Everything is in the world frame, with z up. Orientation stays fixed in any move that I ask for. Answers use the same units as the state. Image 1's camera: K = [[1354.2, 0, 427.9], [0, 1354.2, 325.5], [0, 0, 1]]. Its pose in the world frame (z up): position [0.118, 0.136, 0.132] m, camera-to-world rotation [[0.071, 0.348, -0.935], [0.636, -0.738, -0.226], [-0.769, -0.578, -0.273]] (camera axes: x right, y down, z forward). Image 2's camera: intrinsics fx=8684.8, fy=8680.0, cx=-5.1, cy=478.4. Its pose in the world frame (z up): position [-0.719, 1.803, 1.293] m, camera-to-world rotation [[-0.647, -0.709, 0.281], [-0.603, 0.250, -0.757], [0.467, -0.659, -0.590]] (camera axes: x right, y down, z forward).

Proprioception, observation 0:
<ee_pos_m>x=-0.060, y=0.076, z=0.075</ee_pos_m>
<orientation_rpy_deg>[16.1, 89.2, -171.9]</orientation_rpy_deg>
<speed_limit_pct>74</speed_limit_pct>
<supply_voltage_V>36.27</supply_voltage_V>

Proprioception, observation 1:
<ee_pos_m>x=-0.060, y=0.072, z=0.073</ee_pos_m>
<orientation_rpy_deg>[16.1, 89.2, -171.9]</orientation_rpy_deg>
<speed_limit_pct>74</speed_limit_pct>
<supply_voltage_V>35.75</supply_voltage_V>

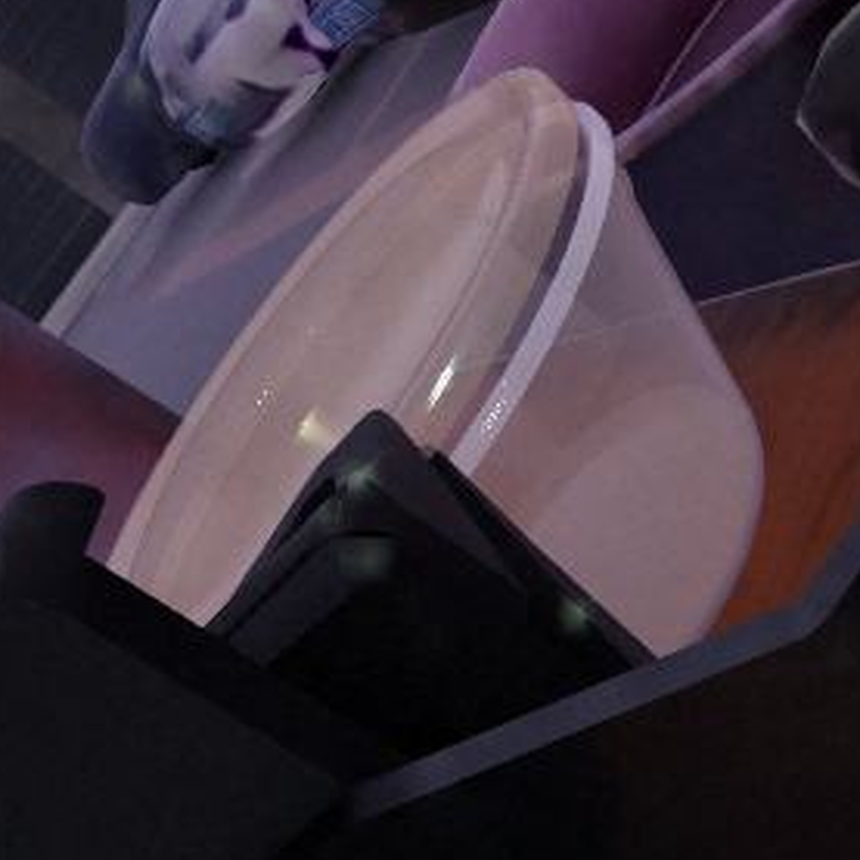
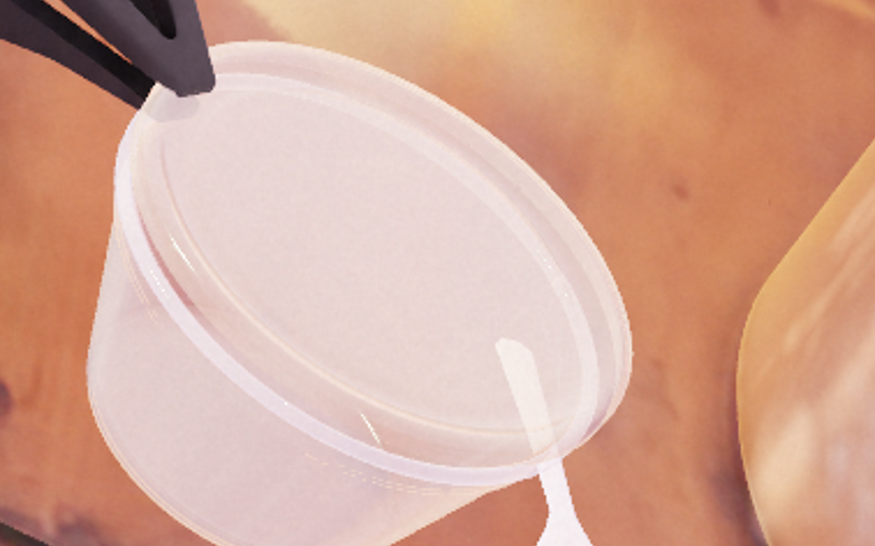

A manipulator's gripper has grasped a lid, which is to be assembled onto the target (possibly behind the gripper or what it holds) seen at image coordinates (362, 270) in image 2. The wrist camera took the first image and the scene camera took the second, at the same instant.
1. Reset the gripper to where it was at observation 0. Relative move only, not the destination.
x=0.000, y=0.004, z=0.002

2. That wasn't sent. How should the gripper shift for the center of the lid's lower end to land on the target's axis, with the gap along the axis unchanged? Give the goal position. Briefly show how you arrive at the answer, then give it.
Now at x=-0.060, y=0.072, z=0.073
Move by x=0.000, y=0.002, z=0.000
x: -0.060 + 0.000 = -0.060
y: 0.072 + 0.002 = 0.074
z: 0.073 + 0.000 = 0.073
Answer: x=-0.060, y=0.074, z=0.073
